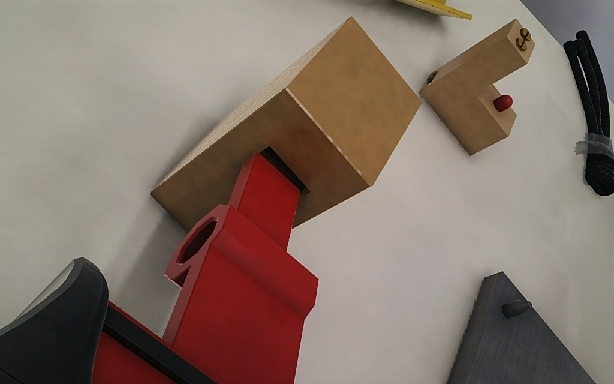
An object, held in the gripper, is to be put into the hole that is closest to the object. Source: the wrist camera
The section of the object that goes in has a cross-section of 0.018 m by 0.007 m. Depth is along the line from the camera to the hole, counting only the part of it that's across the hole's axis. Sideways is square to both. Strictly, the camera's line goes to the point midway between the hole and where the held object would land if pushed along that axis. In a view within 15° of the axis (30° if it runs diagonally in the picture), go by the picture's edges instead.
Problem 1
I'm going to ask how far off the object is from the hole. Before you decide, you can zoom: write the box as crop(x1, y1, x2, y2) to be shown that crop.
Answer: crop(120, 80, 390, 350)
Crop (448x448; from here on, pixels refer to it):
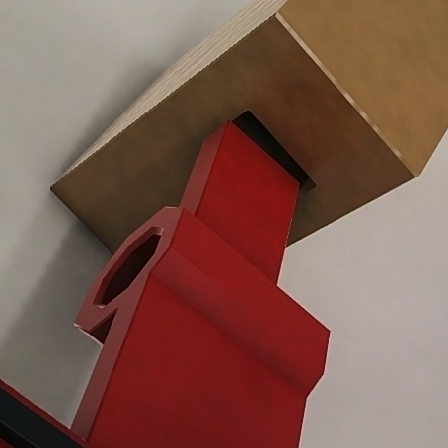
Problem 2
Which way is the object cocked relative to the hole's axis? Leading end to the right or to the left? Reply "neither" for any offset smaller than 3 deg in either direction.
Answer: left
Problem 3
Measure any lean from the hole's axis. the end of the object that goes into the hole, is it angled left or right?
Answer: left
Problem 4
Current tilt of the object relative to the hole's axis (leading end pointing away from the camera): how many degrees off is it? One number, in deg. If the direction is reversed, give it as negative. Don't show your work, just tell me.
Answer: 14
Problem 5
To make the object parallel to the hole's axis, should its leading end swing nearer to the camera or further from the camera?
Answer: nearer
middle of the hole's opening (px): [269, 156]
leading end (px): [252, 162]
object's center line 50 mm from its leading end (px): [197, 347]
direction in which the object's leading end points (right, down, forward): [0.12, -0.56, 0.82]
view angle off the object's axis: 34 deg
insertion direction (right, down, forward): [0.41, -0.58, 0.71]
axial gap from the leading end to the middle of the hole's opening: 3.5 mm
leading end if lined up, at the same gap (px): [261, 167]
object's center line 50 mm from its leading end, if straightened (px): [103, 349]
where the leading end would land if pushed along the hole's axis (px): [260, 151]
